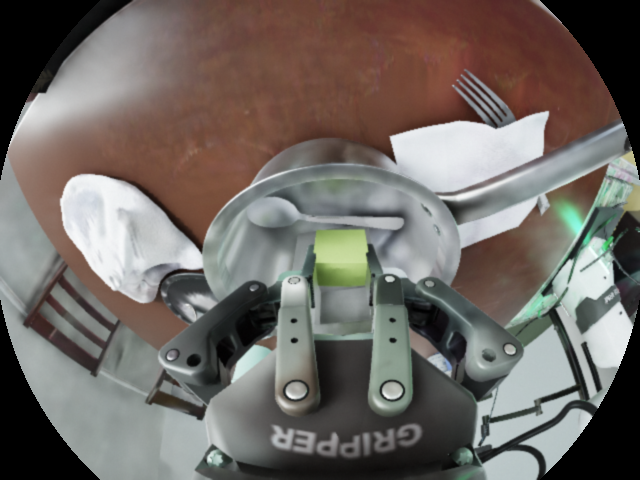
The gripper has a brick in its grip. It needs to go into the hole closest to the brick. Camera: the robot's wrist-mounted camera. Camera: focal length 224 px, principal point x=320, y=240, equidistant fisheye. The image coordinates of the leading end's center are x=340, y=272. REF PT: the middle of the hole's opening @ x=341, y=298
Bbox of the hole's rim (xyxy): [314, 274, 371, 324]
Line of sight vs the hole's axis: 34°
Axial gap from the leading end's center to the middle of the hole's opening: 4.6 mm
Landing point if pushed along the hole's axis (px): x=341, y=276
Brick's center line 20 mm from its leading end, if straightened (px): x=335, y=251
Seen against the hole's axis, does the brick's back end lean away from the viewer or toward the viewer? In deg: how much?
Away, 3°
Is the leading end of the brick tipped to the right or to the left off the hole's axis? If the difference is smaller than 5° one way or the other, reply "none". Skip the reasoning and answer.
Left
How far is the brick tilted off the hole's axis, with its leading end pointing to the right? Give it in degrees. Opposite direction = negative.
-10
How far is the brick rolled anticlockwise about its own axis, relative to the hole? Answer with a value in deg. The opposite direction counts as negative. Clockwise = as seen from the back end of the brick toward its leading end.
-1
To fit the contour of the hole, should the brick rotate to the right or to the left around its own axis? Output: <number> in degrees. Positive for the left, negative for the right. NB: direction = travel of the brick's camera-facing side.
-1
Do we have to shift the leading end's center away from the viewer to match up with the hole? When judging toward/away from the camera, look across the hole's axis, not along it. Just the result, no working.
No
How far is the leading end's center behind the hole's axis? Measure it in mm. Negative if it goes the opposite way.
18.1
